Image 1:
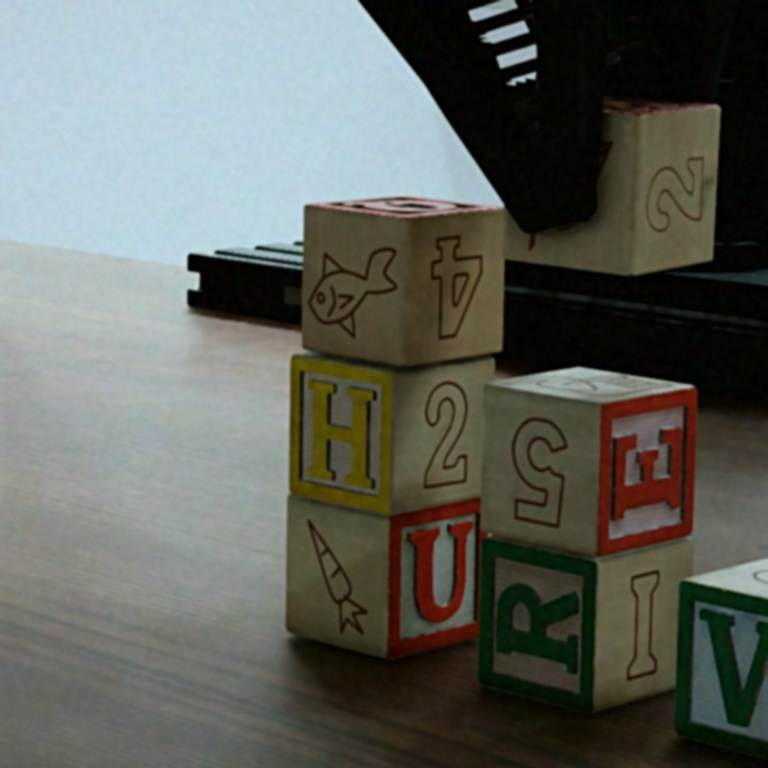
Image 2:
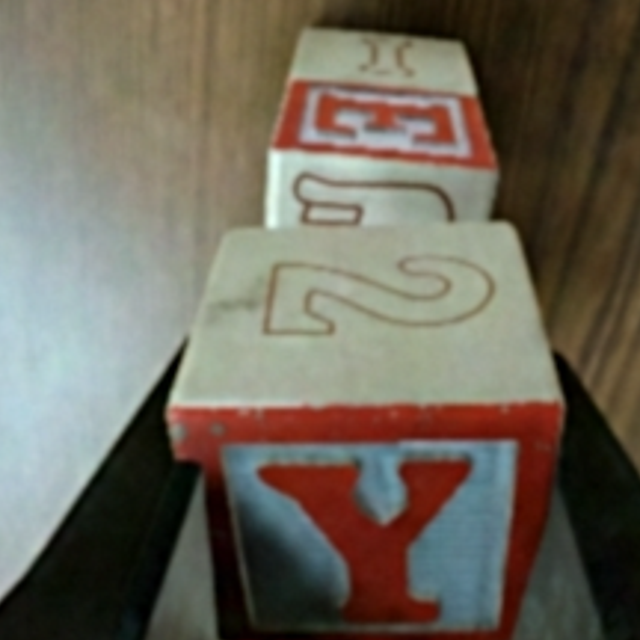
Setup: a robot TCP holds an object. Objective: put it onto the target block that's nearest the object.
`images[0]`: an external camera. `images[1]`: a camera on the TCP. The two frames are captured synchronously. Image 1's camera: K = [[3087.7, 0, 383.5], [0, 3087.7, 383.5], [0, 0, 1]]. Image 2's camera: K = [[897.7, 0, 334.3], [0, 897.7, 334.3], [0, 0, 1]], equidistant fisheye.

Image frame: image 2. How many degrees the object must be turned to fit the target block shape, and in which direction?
7° clockwise
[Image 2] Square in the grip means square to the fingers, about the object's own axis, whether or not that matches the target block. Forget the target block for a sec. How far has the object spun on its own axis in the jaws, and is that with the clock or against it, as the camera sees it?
5 degrees against the clock
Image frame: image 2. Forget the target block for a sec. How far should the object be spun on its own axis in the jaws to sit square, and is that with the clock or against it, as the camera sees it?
5 degrees with the clock
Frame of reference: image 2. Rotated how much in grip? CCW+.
+5°
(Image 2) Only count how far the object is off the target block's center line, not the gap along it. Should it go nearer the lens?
No
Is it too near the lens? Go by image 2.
Yes
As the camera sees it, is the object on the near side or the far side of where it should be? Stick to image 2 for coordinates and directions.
the near side
